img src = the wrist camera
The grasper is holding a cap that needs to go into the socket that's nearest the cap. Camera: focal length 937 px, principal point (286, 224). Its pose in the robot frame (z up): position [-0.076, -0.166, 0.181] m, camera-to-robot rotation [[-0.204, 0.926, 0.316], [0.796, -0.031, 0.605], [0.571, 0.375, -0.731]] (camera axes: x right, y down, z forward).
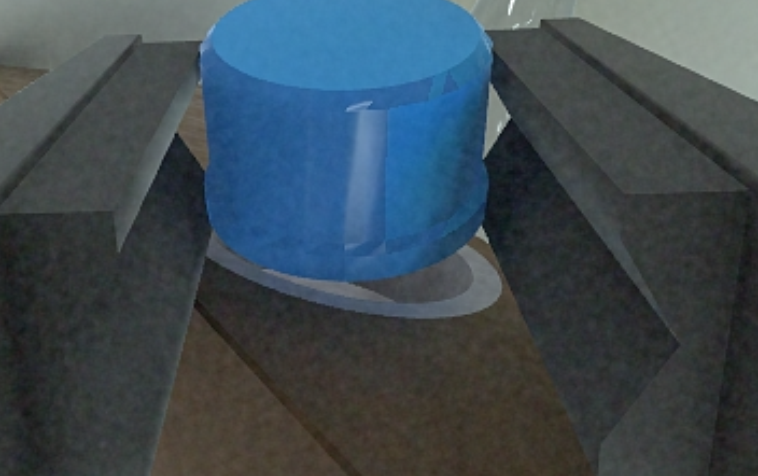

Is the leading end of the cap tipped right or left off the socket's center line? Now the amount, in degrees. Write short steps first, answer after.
Leading end at (344, 195)
20 mm back along its center line: (344, 37)
If it were straight, that would be at (385, 27)
The difference has a component of 36.2 px left
At about 9.22 px/mm, that's 36.2 / 9.22 = 3.9 mm
Its tail end leans asin(3.9 / 20) = 11° that way, so its leading end points right
=> Right, 11 deg

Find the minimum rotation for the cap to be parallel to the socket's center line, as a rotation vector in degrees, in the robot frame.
[0, -5, -20]

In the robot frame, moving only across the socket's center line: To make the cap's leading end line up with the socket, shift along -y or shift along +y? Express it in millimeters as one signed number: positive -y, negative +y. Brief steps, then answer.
Move right ≈ 0.7 mm, along [0.00, 0.73, 0.68]
Move farther from the camera ≈ 15.0 mm, along [0.00, 0.68, -0.73]
y: 0.7 × 0.73 + 15.0 × 0.68 = 10.7 mm
=> -10.7

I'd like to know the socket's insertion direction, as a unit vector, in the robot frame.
[1.00, 0.00, 0.00]

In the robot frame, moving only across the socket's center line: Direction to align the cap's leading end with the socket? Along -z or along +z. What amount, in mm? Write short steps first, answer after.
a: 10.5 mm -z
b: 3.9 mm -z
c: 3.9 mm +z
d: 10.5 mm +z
Move right ≈ 0.7 mm, along [0.00, 0.73, 0.68]
Move farther from the camera ≈ 15.0 mm, along [0.00, 0.68, -0.73]
z: 0.7 × 0.68 + 15.0 × -0.73 = -10.5 mm
=> a

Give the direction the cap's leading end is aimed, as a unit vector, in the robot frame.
[0.93, 0.35, -0.08]

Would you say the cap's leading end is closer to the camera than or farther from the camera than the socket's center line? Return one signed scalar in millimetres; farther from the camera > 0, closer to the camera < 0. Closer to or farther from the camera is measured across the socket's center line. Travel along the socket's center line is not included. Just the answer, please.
-15.0

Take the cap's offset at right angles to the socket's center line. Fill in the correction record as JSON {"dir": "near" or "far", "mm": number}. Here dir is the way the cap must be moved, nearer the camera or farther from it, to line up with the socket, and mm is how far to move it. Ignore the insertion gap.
{"dir": "far", "mm": 15.0}

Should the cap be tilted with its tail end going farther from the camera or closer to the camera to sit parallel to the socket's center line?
Farther

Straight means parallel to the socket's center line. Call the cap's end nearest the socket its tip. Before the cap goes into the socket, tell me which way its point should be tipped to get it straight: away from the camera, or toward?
Toward

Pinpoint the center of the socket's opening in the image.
(339, 242)

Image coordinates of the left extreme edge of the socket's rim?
(207, 211)

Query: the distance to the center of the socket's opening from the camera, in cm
12.8 cm

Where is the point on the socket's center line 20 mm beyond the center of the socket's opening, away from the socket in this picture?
(373, 101)

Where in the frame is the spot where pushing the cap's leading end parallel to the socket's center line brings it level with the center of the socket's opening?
(324, 280)
